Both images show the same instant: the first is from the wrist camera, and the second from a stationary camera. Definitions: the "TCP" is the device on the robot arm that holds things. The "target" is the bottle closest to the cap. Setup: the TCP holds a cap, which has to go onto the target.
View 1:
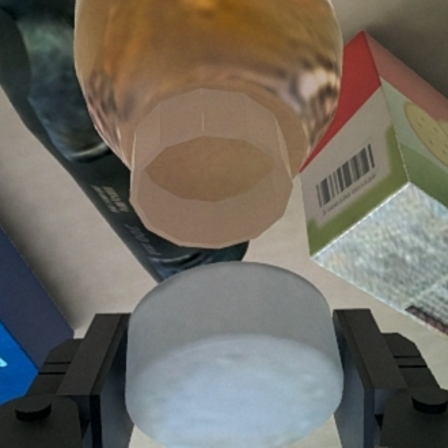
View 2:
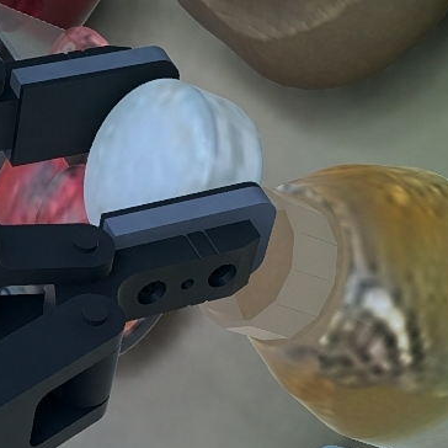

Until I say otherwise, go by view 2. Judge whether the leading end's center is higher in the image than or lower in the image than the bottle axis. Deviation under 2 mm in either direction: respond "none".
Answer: Higher
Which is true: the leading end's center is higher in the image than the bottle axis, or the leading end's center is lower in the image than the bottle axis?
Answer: Higher
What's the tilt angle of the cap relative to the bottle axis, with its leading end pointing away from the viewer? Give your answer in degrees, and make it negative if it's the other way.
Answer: -1
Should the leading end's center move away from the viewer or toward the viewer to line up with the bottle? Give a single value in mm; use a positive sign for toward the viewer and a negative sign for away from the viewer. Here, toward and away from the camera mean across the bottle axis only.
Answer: -4.1
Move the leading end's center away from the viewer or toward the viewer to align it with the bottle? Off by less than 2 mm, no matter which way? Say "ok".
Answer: Away
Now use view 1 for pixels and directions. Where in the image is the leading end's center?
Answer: (229, 327)
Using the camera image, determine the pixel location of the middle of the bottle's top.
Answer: (211, 194)
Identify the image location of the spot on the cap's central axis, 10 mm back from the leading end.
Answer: (233, 371)
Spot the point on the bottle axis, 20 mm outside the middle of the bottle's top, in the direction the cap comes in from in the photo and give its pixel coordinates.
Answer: (215, 267)
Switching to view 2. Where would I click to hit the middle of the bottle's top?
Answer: (243, 257)
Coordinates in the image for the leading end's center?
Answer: (198, 185)
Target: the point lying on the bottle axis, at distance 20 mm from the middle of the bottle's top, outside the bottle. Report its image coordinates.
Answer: (181, 237)
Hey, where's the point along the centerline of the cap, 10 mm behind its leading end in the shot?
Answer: (165, 173)
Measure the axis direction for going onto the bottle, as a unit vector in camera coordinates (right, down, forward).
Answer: [0.70, 0.22, 0.68]
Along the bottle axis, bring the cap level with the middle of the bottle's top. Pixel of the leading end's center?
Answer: (272, 211)
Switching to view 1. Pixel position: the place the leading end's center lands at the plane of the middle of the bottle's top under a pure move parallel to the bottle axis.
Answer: (224, 236)
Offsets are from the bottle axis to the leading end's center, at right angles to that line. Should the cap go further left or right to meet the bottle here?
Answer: left
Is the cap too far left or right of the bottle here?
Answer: right
